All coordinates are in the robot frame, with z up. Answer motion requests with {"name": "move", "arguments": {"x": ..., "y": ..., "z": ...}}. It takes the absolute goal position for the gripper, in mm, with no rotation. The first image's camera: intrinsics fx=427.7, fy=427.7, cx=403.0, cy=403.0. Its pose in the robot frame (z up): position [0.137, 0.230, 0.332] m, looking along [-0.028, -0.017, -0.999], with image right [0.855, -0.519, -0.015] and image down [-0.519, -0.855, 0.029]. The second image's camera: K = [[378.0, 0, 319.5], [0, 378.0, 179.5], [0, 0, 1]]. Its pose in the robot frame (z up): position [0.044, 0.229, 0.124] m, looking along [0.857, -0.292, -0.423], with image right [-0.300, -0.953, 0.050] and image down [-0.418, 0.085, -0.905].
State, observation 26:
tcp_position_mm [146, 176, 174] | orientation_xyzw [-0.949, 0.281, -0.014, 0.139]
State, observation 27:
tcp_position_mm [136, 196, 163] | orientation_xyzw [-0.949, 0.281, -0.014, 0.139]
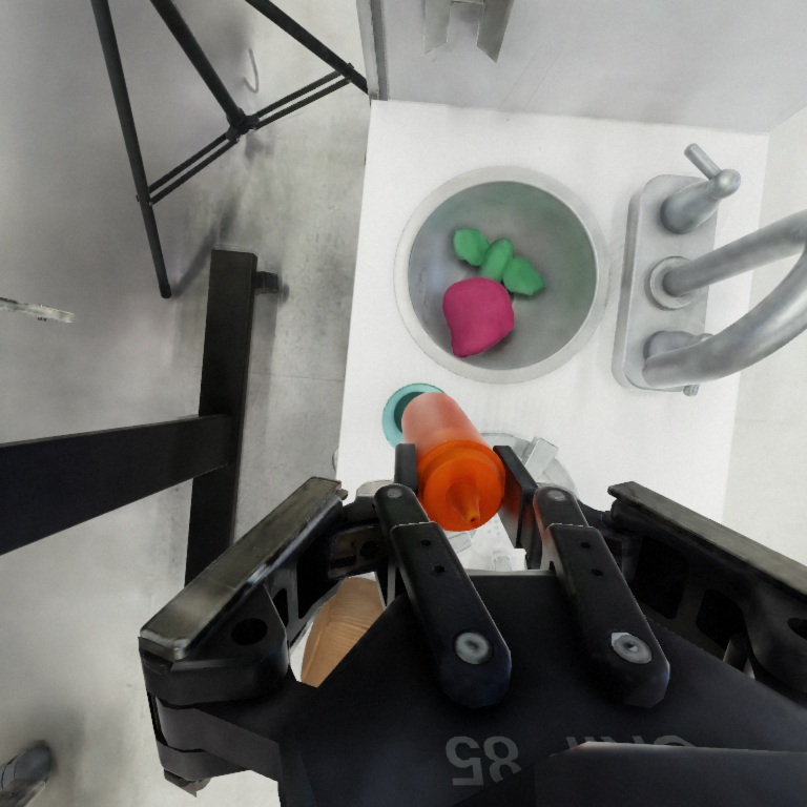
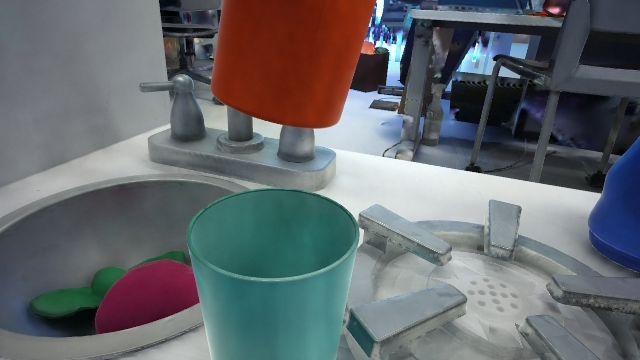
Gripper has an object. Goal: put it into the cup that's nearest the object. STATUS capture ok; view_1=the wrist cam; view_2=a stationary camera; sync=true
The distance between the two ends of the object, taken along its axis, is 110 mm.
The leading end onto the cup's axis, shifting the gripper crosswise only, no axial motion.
{"name": "move", "arguments": {"x": 130, "y": 198, "z": 163}}
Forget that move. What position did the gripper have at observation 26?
[146, 176, 174]
